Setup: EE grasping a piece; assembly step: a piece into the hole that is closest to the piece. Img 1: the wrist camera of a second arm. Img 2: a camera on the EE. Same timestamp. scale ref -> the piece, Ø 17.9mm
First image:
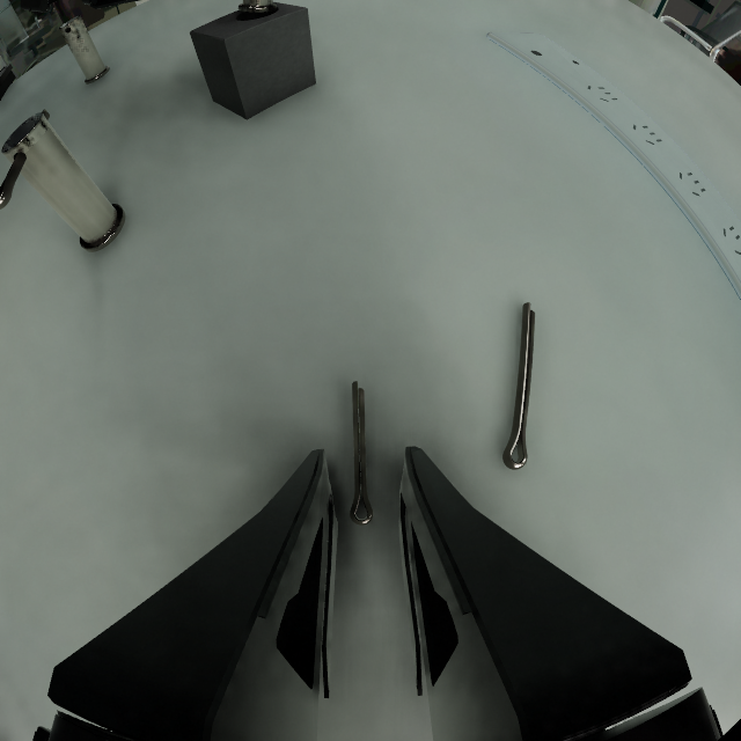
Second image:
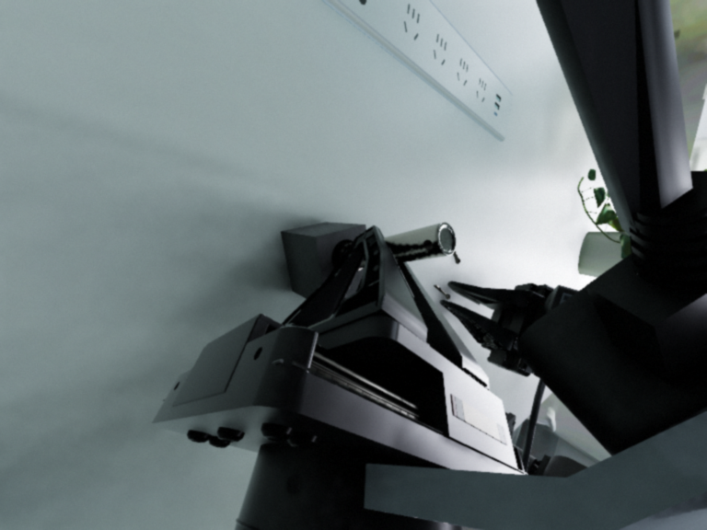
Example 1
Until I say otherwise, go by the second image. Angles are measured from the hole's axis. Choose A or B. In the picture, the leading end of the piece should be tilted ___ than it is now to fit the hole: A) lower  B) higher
B
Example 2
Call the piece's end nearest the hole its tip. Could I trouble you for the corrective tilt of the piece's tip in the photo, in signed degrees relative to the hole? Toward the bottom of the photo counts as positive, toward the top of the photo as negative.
-15°
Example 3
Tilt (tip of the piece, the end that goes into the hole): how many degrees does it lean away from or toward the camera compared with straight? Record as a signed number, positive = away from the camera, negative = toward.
3°
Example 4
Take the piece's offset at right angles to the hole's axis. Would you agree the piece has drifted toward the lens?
No
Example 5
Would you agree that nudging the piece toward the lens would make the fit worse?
No
